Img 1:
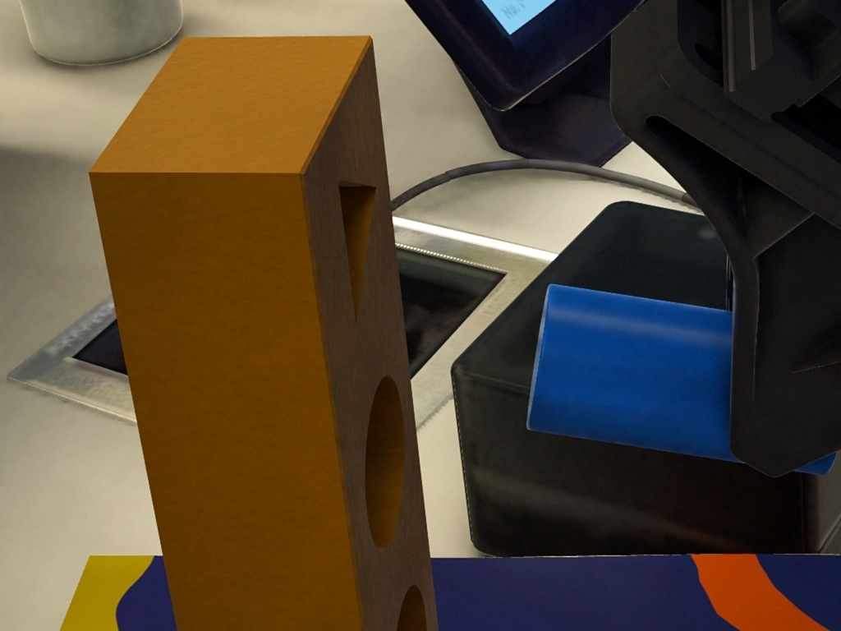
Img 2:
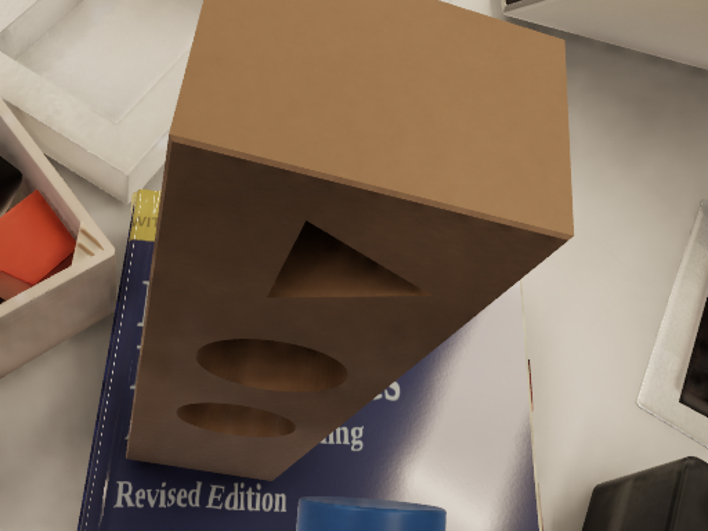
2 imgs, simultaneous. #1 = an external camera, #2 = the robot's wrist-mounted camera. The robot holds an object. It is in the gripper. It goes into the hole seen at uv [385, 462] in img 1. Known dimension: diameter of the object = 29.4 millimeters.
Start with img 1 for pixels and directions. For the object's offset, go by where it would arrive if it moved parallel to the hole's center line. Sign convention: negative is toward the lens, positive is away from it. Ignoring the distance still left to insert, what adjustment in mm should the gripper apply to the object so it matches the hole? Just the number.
-12
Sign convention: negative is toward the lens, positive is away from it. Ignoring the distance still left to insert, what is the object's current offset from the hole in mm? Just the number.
12
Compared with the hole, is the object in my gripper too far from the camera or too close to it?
It's too far from the camera.
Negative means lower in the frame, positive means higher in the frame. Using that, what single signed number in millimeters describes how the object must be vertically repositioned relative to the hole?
-22 mm
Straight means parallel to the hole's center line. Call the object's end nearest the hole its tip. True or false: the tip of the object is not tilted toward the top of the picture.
False
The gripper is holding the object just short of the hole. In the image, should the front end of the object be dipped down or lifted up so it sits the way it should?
down
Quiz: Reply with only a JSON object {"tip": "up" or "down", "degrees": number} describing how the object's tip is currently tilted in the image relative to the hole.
{"tip": "up", "degrees": 7}
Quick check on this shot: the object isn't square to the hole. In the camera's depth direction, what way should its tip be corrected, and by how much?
Away from the camera, 11°
